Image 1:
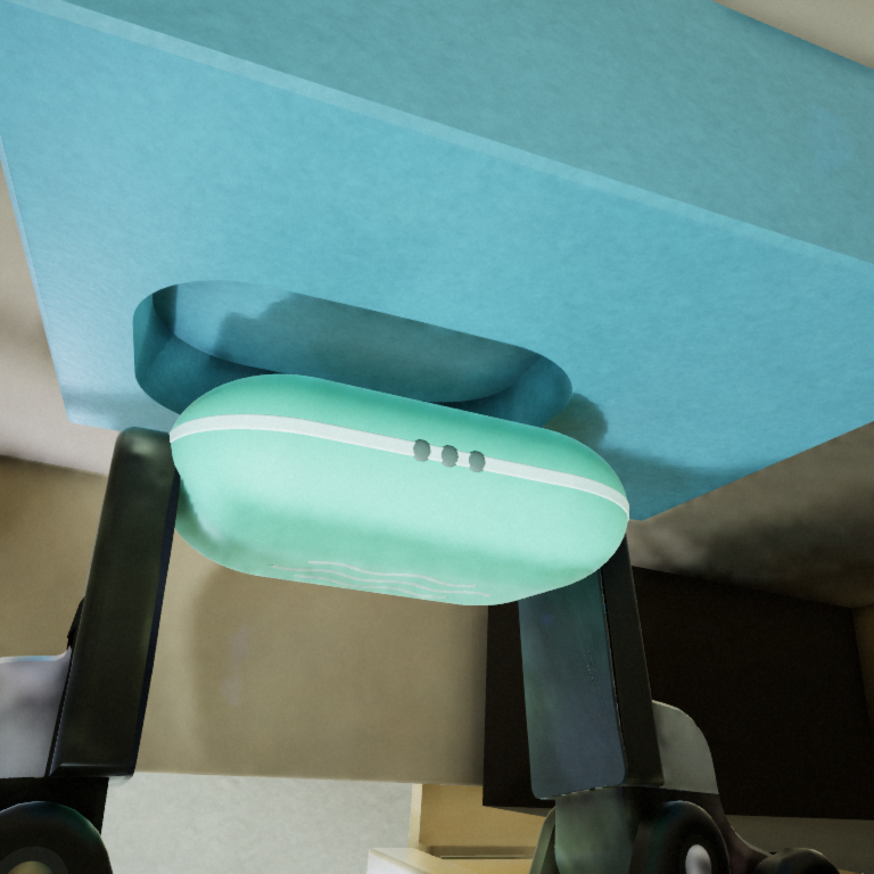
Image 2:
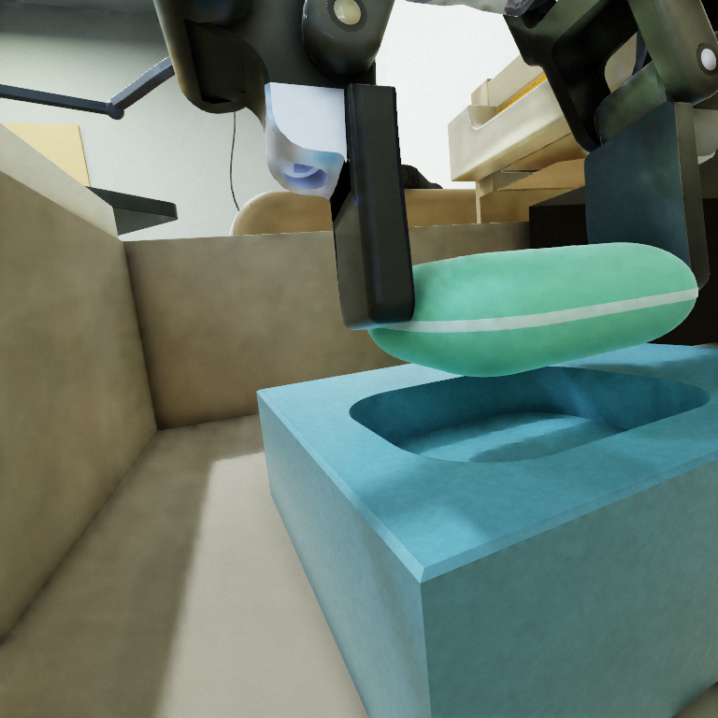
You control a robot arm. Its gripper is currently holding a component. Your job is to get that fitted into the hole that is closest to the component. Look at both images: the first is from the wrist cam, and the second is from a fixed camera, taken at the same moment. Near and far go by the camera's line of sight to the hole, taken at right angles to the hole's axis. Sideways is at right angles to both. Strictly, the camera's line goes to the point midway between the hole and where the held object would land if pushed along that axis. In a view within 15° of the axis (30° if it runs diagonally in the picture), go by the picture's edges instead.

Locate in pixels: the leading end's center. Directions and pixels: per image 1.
(399,434)

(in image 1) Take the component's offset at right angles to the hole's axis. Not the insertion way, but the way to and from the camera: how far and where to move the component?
3.1 mm farther from the camera

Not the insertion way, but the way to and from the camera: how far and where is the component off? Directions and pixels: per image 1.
3.1 mm too close to the camera

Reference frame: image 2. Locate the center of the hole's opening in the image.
(512,397)

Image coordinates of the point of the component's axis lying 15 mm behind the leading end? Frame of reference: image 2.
(516,284)

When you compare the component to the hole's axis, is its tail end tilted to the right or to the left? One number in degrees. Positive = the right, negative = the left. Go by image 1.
-1

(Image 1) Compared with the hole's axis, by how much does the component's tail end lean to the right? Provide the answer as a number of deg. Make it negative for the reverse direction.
-1

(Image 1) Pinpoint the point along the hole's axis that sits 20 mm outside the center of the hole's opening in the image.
(337,520)

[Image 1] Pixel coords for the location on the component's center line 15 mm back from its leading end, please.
(388,535)

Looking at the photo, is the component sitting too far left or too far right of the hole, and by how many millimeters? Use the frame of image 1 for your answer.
Too far right, 7.6 mm

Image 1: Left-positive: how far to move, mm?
7.6 mm

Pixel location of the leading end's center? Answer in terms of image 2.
(518,355)

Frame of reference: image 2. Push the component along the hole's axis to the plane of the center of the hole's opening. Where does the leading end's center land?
(519,387)

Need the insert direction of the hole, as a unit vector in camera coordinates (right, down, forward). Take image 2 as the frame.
[0.10, 0.98, 0.15]

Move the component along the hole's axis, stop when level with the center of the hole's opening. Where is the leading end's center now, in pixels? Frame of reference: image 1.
(403,389)

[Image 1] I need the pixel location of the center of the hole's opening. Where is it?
(351,393)

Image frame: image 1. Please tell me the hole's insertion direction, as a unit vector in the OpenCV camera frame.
[0.06, -0.92, 0.39]

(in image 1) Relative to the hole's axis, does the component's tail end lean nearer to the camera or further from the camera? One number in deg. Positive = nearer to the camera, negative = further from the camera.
-1

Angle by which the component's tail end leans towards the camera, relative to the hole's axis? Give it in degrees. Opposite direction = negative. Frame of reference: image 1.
-1

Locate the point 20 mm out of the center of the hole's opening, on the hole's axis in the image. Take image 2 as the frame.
(508,296)
